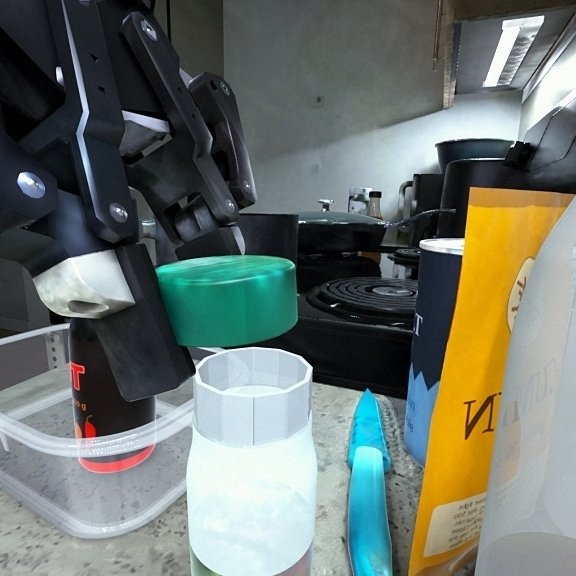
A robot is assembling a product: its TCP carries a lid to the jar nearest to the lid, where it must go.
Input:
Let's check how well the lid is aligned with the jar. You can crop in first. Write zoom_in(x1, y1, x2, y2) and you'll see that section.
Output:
zoom_in(70, 200, 400, 530)
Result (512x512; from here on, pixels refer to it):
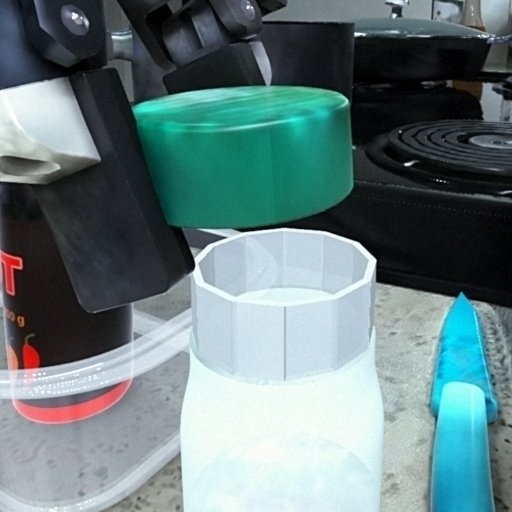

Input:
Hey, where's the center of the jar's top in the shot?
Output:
[284, 261]

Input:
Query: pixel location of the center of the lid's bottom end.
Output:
[245, 190]

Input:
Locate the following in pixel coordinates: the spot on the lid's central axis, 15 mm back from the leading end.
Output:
[240, 114]

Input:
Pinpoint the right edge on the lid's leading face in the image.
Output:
[352, 183]

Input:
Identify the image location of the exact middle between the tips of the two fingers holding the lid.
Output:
[215, 247]

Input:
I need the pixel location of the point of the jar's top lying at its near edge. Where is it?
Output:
[288, 306]

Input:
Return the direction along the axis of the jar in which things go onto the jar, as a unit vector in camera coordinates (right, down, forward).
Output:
[-0.02, 0.98, 0.21]

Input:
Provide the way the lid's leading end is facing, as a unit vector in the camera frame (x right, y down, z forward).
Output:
[0.03, 0.98, 0.22]

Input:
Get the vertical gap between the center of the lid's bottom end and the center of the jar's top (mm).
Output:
14 mm

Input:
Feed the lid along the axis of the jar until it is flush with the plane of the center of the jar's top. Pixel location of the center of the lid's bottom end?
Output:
[246, 257]

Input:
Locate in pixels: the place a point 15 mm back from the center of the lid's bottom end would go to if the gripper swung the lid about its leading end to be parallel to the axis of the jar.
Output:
[244, 114]

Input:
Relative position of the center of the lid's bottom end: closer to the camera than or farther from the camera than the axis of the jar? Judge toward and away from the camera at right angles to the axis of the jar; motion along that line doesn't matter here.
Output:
farther

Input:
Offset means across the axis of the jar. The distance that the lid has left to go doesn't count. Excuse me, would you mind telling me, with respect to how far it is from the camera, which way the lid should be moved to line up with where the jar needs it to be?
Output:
Nearer the camera

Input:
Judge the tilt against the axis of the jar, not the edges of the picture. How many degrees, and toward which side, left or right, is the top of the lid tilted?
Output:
3 degrees, left

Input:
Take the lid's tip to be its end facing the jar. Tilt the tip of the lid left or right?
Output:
Left

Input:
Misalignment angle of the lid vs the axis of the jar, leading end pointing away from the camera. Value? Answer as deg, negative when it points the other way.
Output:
0
